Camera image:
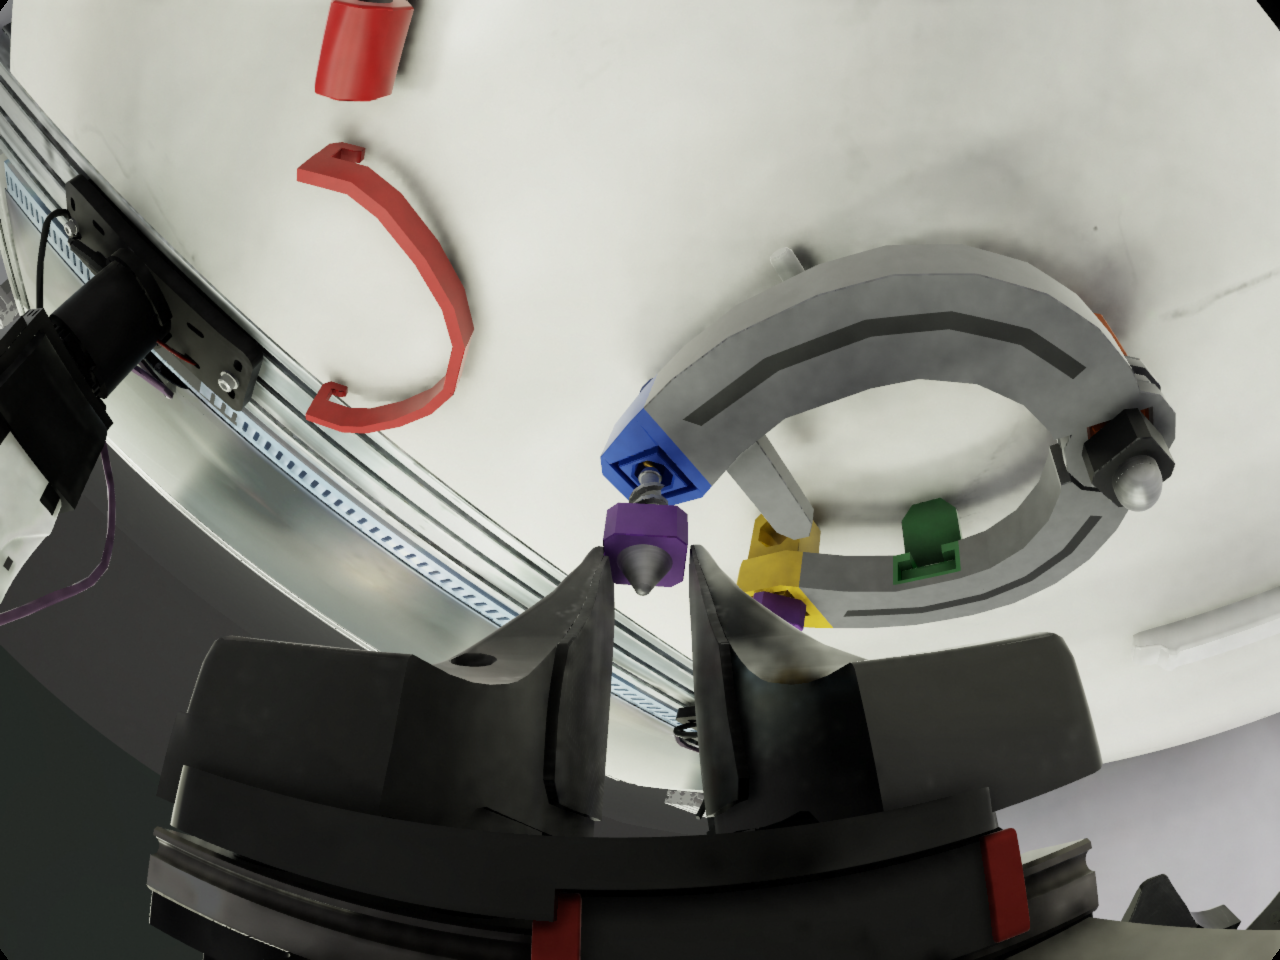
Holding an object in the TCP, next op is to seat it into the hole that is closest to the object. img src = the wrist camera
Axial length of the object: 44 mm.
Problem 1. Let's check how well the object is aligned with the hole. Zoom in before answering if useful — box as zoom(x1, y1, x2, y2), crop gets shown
zoom(550, 430, 710, 590)
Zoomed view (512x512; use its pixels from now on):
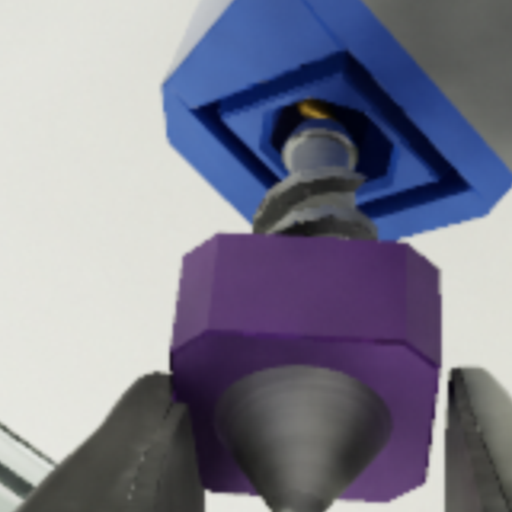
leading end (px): (321, 136)
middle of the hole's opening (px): (328, 149)
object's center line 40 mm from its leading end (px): (298, 481)
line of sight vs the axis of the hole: 51 degrees
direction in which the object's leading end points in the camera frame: [0.06, -0.68, 0.73]
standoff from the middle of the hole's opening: 2.0 mm
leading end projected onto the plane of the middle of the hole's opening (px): (326, 121)
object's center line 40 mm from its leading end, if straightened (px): (192, 498)
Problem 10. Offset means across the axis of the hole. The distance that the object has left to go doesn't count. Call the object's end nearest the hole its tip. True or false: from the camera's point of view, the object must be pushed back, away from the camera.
True
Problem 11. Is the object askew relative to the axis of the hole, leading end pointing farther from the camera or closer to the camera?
farther
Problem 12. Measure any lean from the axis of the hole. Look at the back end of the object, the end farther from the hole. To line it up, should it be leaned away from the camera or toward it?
Away
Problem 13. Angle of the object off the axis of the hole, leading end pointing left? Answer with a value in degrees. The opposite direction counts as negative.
11
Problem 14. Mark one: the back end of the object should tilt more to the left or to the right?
left
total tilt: 14 degrees
